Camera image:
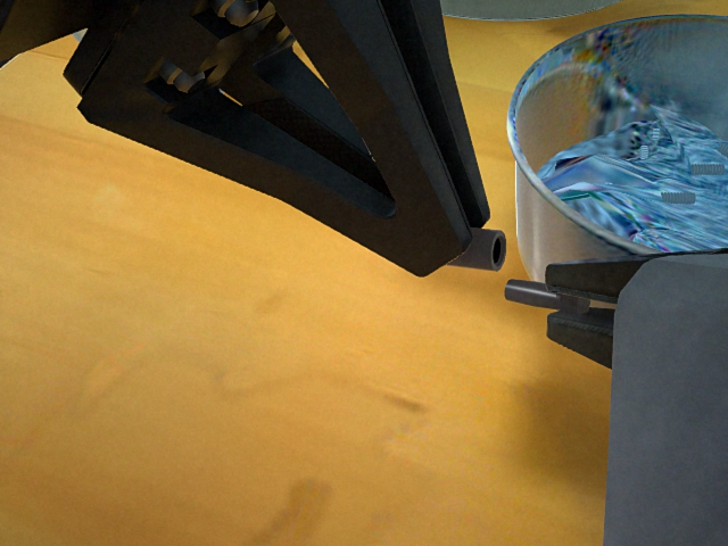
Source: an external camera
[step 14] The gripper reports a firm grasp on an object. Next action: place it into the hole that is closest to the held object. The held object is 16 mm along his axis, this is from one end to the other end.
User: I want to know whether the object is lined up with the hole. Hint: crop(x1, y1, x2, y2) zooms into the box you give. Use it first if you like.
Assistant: crop(450, 200, 590, 340)
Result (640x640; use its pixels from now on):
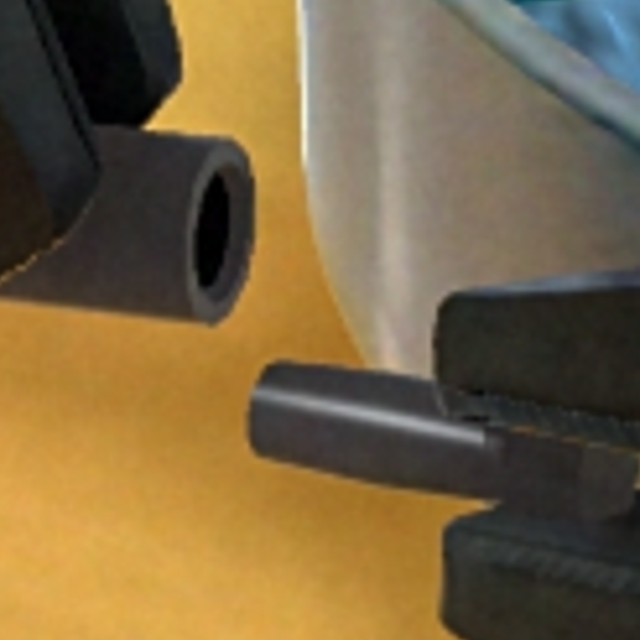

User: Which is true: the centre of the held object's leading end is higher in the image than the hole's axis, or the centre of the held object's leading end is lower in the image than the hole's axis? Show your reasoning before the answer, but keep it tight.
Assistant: Leading end at [271, 410], hole at [220, 231]
Gap along the axis ≈ 3.2 mm
Pushed straight in, it lands at [204, 400]
Its miss has a component of 169.0 px toward the bottom of the picture
Scale that way ≈ 22.21 px/mm
Offset = 169.0 / 22.21 = 7.6 mm
Answer: lower

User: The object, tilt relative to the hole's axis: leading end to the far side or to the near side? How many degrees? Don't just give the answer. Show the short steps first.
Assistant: Leading end at [271, 410]
10 mm back along its center line: [478, 445]
If it were straight, that would be at [487, 443]
The difference has a component of 7.4 px to the near side
At about 7.19 px/mm, that's 7.4 / 7.19 = 1.0 mm
Its back end leans asin(1.0 / 10) = 6° that way, so its leading end points to the far side
Answer: far side, 6 degrees

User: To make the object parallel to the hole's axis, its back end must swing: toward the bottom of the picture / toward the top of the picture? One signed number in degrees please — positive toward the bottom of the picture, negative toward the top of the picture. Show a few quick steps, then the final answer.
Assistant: Leading end at [271, 410]
10 mm back along its center line: [478, 445]
If it were straight, that would be at [487, 443]
The difference has a component of 3.0 px toward the bottom of the picture
At about 23.13 px/mm, that's 3.0 / 23.13 = 0.1 mm
Its back end leans asin(0.1 / 10) = 1° that way, so its leading end points toward the top of the picture
Answer: -1

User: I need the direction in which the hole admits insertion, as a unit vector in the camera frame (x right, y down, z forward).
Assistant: [-0.85, -0.13, 0.52]

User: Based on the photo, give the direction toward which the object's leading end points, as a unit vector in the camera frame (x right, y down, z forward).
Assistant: [-0.79, -0.14, 0.60]
